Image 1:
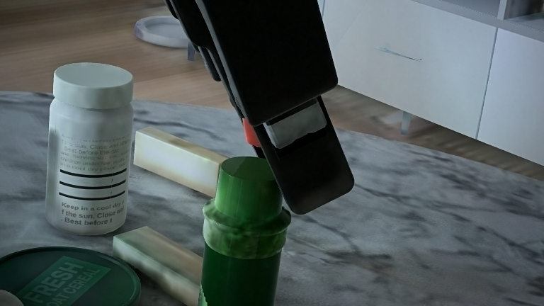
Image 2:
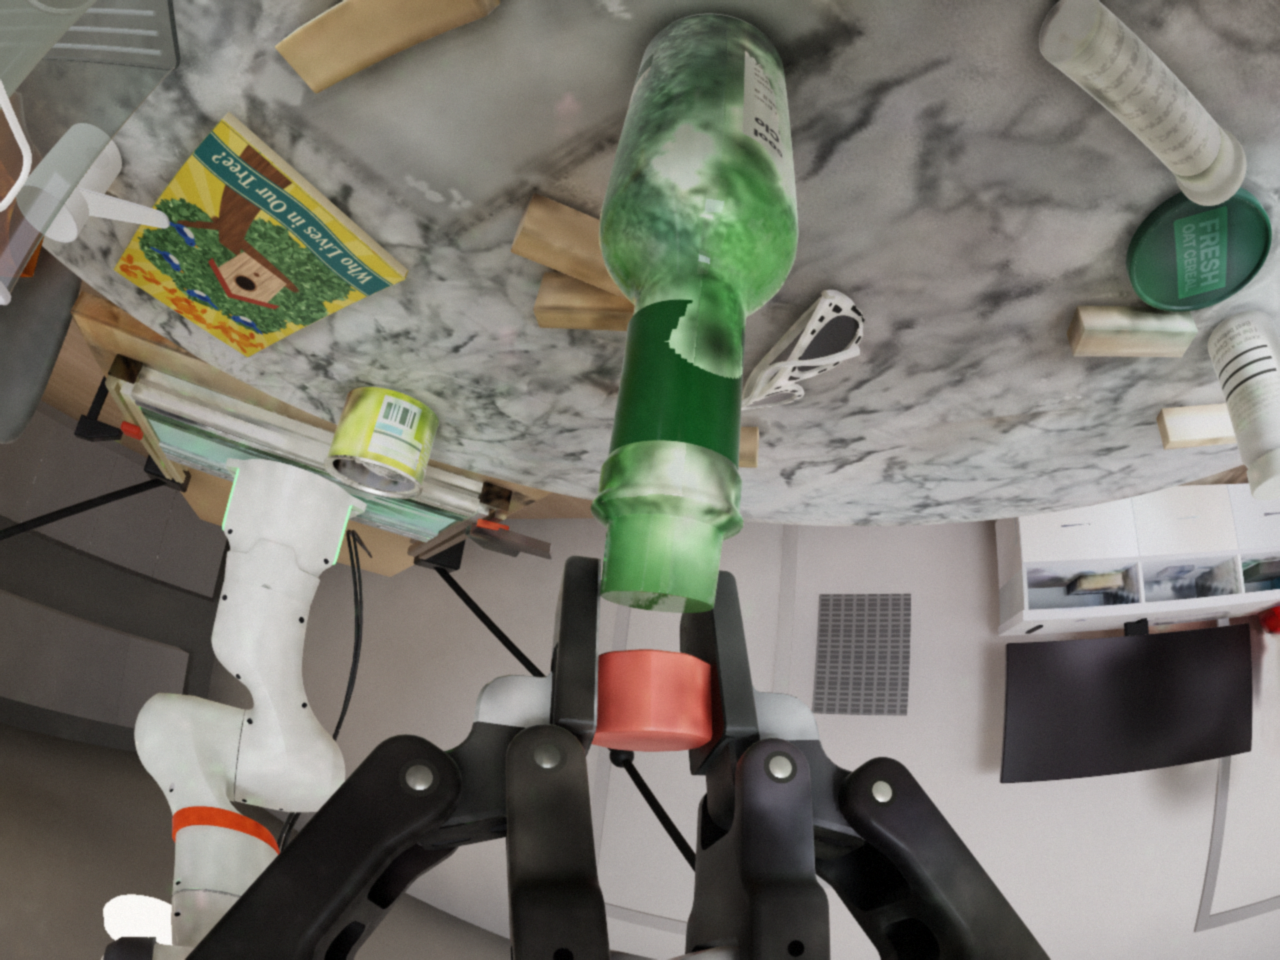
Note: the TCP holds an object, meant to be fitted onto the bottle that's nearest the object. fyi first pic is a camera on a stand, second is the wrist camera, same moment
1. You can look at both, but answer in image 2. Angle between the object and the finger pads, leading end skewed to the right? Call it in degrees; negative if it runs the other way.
0

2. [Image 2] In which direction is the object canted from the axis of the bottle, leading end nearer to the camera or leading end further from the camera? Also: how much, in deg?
14° further

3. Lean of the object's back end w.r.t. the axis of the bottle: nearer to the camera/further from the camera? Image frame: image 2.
nearer

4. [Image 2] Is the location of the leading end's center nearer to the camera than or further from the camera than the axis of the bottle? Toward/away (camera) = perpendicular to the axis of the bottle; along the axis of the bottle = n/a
further

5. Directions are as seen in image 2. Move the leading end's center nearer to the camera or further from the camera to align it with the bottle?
nearer

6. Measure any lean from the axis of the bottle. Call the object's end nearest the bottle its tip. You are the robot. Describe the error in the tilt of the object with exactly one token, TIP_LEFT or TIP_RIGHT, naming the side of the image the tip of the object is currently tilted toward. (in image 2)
TIP_LEFT

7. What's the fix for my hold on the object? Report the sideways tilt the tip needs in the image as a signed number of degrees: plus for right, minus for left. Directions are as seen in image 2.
5°
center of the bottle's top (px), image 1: [253, 168]
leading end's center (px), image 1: [282, 133]
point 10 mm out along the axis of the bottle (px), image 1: [256, 138]
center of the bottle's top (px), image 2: [656, 603]
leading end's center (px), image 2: [647, 668]
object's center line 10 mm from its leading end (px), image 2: [646, 719]
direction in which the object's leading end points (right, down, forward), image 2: [0.03, -0.82, 0.58]
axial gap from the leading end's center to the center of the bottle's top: 11.2 mm
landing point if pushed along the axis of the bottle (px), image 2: [654, 610]
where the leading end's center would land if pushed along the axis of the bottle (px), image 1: [278, 166]
